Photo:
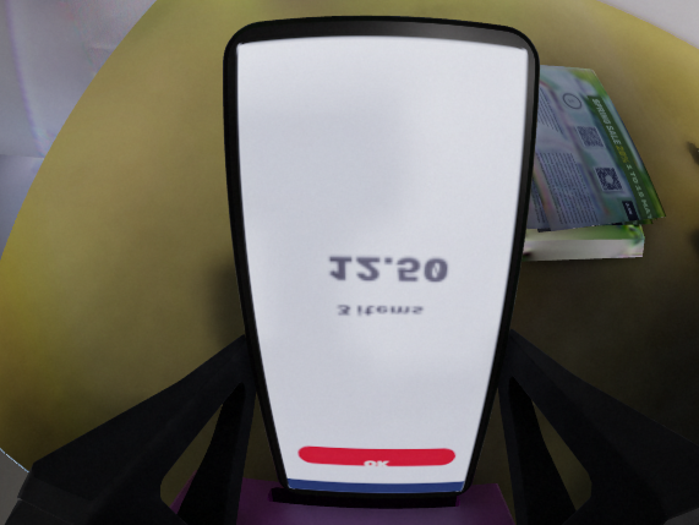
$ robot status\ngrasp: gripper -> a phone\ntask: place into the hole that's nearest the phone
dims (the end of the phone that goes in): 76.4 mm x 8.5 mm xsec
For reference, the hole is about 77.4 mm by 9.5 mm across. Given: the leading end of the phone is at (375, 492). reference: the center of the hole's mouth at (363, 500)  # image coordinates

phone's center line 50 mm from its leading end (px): (375, 405)
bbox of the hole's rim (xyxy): [265, 486, 461, 506]
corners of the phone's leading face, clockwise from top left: (295, 481), (456, 483), (458, 498), (291, 496)
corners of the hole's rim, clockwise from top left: (270, 486), (457, 491), (461, 506), (265, 500)
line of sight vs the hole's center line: 48.1°
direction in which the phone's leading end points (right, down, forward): [-0.02, 0.92, 0.38]
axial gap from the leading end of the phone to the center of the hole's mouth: 1.2 mm
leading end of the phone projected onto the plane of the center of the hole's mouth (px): (375, 495)
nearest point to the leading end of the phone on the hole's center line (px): (363, 498)
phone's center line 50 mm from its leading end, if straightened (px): (377, 384)

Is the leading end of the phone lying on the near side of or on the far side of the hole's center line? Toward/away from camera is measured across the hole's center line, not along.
far side

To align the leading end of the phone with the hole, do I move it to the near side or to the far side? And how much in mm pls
near side, 3.6 mm

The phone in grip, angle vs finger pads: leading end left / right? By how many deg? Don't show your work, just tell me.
left, 0.4°

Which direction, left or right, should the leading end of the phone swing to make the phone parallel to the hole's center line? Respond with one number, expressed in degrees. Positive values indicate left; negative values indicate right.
+0.7

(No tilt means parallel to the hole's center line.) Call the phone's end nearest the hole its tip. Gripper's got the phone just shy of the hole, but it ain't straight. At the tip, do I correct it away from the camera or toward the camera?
Toward

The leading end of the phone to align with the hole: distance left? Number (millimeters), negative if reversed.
+4.7

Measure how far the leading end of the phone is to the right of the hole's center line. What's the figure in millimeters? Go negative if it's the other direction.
+4.7

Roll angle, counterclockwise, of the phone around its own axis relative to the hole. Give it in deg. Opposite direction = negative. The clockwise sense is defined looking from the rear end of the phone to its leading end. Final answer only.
-0.4
